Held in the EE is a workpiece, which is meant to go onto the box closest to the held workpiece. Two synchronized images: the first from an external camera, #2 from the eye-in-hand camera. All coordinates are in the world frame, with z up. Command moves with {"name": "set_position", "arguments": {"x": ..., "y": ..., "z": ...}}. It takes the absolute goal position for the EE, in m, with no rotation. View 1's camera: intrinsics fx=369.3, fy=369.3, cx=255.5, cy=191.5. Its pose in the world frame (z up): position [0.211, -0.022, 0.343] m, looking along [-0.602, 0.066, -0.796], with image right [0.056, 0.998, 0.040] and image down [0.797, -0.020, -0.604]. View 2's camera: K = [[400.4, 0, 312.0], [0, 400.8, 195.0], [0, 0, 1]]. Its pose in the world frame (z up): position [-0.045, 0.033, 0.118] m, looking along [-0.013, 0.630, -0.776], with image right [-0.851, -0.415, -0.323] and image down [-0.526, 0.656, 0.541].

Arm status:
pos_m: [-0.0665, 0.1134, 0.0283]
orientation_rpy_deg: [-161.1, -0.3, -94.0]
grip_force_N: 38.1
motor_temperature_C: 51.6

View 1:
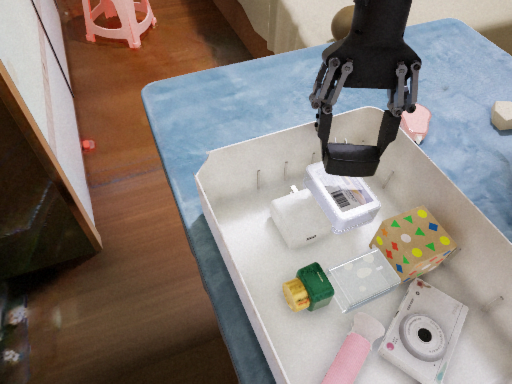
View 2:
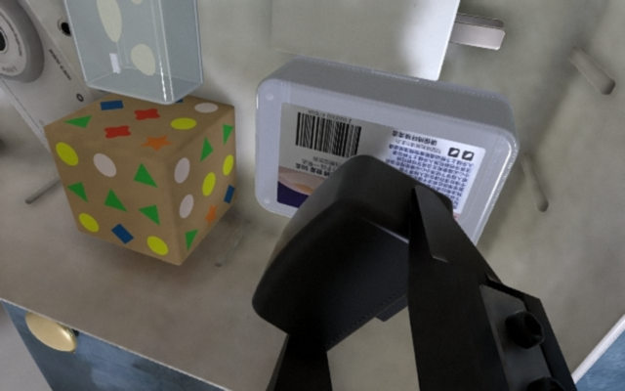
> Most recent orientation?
[-161.1, -0.3, -94.0]
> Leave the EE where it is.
{"name": "set_position", "arguments": {"x": -0.0665, "y": 0.1134, "z": 0.0283}}
